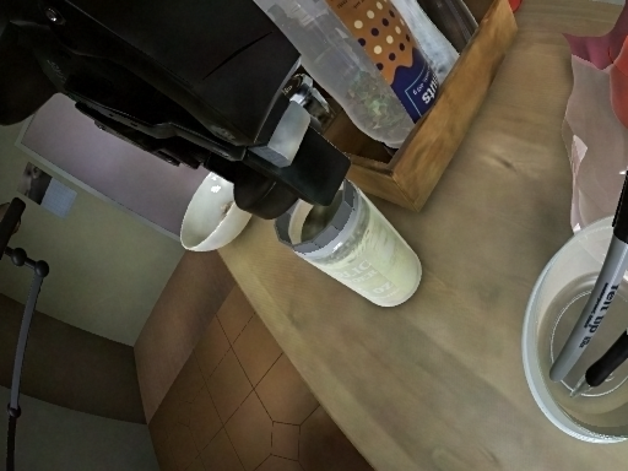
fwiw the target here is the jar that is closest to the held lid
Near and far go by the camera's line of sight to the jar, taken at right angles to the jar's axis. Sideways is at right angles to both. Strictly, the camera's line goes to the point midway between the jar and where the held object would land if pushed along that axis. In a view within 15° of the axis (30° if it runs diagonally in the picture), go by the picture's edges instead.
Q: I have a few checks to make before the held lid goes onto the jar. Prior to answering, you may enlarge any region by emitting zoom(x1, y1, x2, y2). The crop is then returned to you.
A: zoom(220, 110, 420, 310)
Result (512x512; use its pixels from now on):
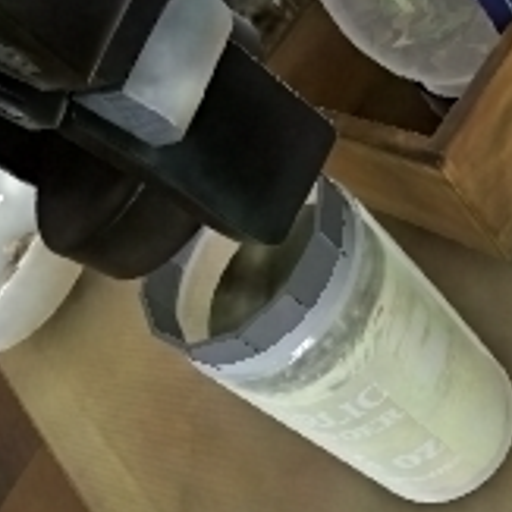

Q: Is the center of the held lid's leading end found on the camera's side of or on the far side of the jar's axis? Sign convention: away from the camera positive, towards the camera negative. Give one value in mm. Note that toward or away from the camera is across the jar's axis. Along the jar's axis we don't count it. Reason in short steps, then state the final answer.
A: Leading end at [168, 143], jar at [224, 240]
Gap along the axis ≈ 23.0 mm
Pushed straight on, it lands at [249, 210]
Its miss has a component of 0.8 px towards the camera
Scale that way ≈ 3.07 px/mm
Offset = 0.8 / 3.07 = 0.3 mm
Final answer: -0.3

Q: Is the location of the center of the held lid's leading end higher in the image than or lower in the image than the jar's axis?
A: Higher

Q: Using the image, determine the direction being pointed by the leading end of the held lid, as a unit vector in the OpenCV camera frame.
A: [0.75, 0.30, 0.59]

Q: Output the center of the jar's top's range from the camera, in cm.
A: 14.7 cm
